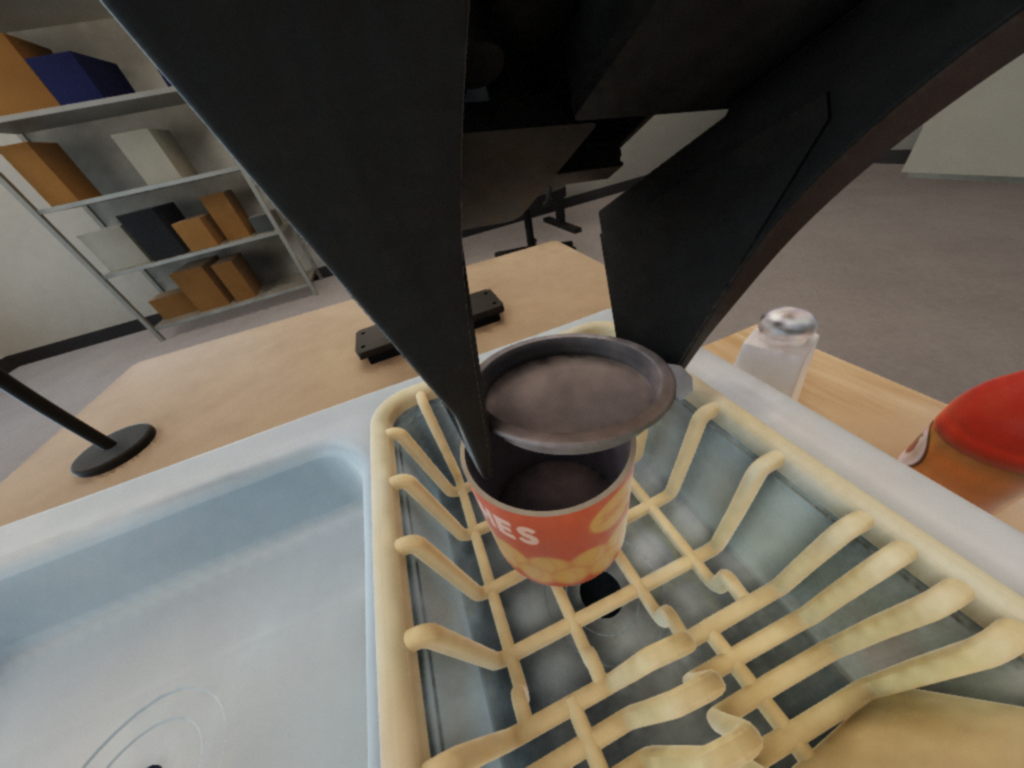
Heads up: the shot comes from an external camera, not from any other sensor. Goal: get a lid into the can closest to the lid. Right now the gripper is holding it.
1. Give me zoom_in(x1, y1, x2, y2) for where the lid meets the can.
zoom_in(390, 280, 730, 620)
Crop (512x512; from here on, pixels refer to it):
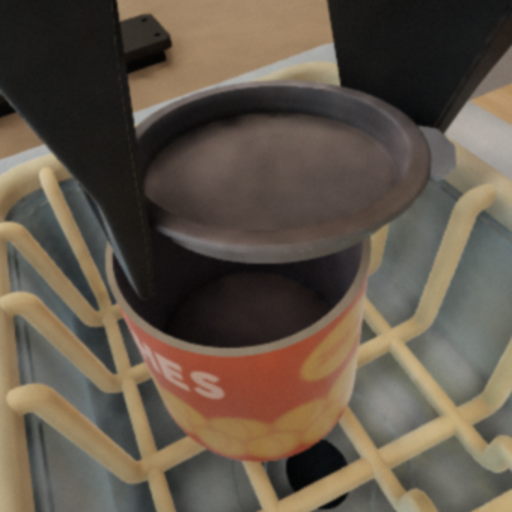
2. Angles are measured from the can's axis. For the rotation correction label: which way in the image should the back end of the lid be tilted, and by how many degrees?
Left, 2.3°
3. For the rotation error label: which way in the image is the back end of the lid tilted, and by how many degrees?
Right, 2.3°
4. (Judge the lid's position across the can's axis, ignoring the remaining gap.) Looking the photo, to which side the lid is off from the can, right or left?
Right
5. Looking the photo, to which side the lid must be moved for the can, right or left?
Left
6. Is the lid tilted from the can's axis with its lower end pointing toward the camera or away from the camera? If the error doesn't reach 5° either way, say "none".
Toward
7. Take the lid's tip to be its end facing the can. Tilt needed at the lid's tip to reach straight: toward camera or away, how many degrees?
Away, 7.4°
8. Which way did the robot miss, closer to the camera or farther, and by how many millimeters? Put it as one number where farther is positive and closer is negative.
+5 mm
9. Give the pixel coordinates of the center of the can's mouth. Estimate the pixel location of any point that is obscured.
(232, 234)
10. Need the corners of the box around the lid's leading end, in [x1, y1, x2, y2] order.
[140, 114, 402, 264]
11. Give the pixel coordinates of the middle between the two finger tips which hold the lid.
(275, 238)
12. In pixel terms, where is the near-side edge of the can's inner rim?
(242, 350)
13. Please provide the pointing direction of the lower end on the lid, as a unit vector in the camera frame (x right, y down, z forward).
[0.13, 0.84, 0.53]
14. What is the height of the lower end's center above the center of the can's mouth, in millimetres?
13 mm
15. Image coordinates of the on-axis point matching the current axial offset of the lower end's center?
(225, 194)
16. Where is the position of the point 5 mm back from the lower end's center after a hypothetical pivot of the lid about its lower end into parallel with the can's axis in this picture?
(263, 156)
